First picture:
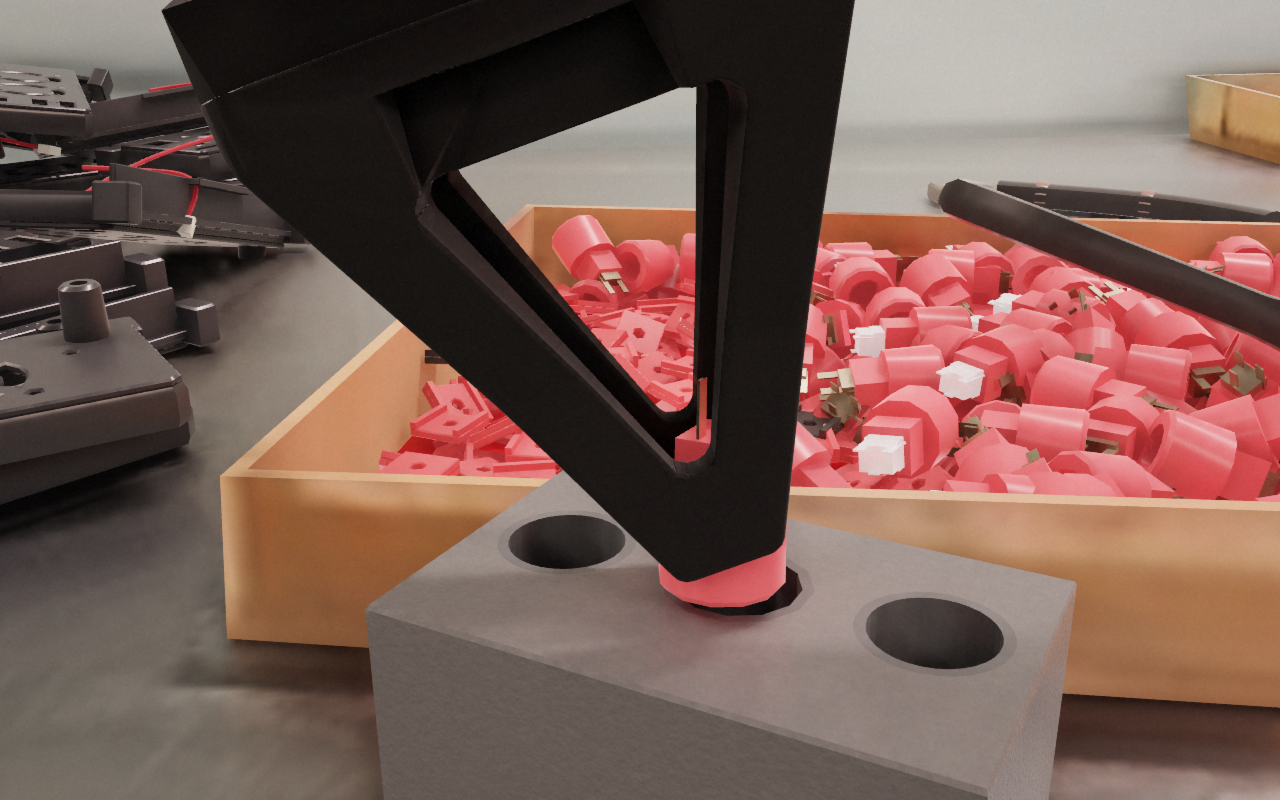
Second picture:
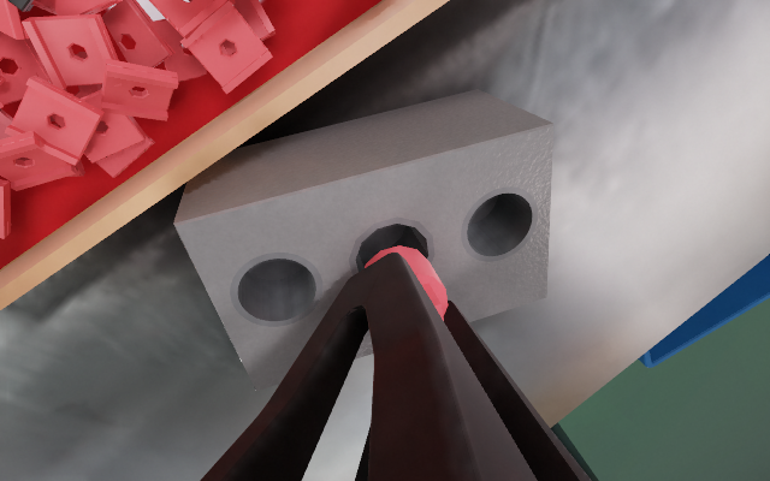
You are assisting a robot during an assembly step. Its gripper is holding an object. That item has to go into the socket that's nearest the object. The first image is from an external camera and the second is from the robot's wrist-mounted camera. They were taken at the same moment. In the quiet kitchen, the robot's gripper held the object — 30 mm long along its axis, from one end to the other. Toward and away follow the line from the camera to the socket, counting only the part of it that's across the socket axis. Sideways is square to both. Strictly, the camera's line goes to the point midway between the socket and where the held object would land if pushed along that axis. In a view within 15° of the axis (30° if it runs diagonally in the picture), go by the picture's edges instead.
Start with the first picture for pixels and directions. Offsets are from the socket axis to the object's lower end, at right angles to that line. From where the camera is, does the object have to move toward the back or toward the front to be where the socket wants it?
back

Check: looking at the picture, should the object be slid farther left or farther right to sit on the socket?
Farther right

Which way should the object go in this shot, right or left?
It should go right.

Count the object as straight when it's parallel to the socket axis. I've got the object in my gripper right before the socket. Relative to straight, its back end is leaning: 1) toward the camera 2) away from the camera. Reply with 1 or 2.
2
